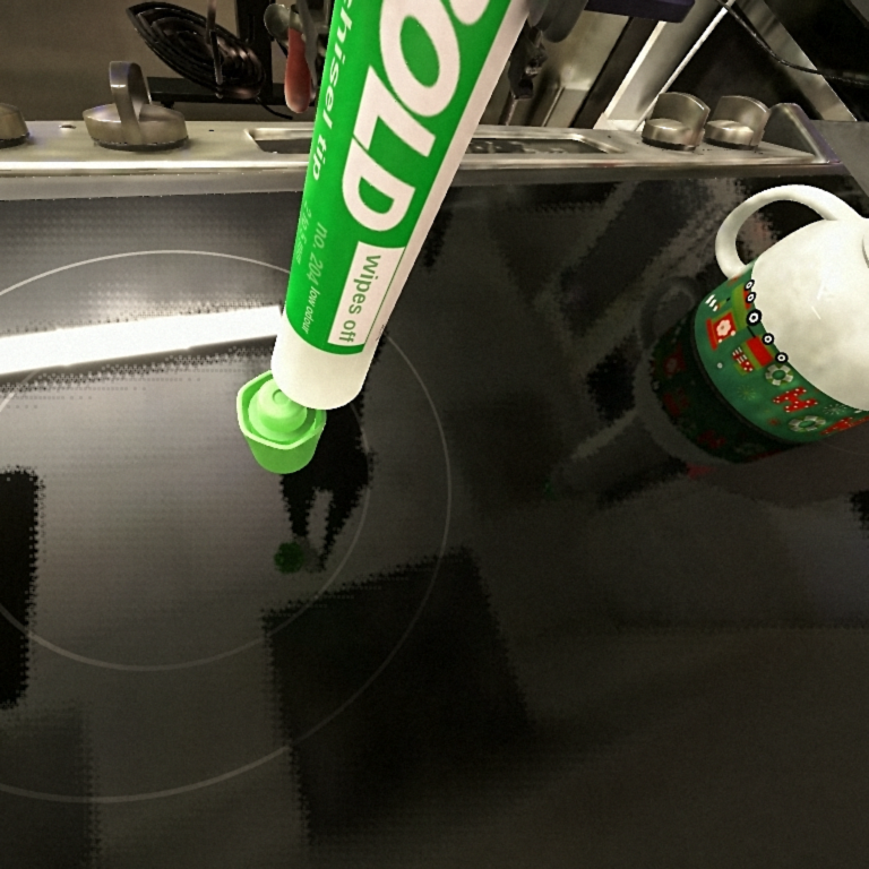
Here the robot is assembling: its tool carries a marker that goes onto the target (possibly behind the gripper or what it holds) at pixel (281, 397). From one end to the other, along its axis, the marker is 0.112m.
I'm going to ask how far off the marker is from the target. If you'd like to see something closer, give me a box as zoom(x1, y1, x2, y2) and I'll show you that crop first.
zoom(180, 250, 420, 490)
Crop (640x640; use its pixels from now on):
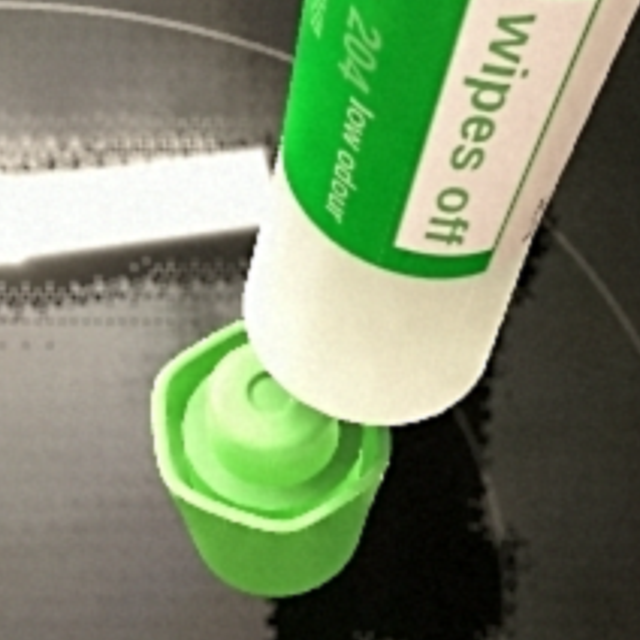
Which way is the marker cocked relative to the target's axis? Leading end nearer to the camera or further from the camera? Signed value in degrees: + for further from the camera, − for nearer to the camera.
-3
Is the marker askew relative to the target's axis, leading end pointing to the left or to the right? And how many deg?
6° left
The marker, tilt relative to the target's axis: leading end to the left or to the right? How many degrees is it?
6° left
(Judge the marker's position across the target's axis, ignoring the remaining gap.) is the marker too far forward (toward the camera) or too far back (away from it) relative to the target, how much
too far back, 5 mm
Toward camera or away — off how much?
5 mm away from the camera.
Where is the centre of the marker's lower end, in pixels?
x=370, y=318
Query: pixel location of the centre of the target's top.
x=272, y=392
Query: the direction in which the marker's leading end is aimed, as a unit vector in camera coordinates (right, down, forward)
[-0.36, 0.42, 0.83]
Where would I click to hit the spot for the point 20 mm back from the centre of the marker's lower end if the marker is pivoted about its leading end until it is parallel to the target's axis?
x=385, y=166
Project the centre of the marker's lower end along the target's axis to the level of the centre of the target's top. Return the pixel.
x=369, y=336
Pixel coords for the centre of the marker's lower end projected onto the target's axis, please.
x=271, y=375
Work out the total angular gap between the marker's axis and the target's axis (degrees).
7
